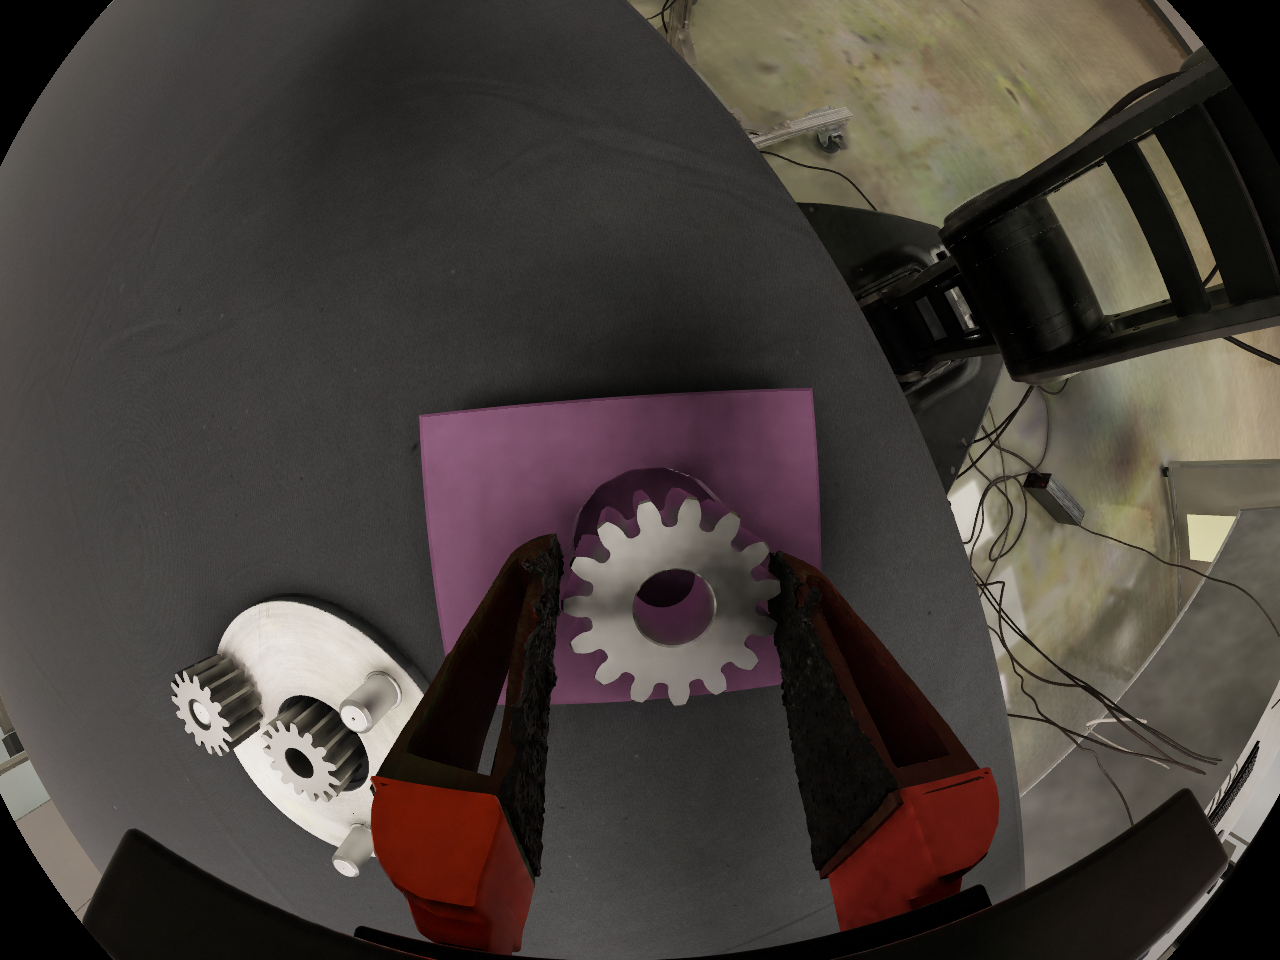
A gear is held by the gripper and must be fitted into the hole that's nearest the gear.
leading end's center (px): (662, 576)
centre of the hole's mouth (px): (653, 552)
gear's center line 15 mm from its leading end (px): (669, 594)
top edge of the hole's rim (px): (653, 466)
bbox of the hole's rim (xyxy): [568, 467, 736, 632]
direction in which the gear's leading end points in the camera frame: [-0.05, -0.05, 1.00]

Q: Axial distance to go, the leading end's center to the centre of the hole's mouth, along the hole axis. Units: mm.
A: Unclear from nearly end-on: probably 13 to 28 mm. A side view would settle it.
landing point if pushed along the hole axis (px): (657, 560)

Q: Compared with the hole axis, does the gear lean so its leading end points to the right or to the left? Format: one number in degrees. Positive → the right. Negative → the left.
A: -1

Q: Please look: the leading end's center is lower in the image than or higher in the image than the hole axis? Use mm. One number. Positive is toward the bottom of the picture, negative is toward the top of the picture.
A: 2

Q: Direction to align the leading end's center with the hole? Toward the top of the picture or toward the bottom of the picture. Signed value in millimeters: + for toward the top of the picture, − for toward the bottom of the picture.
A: 2
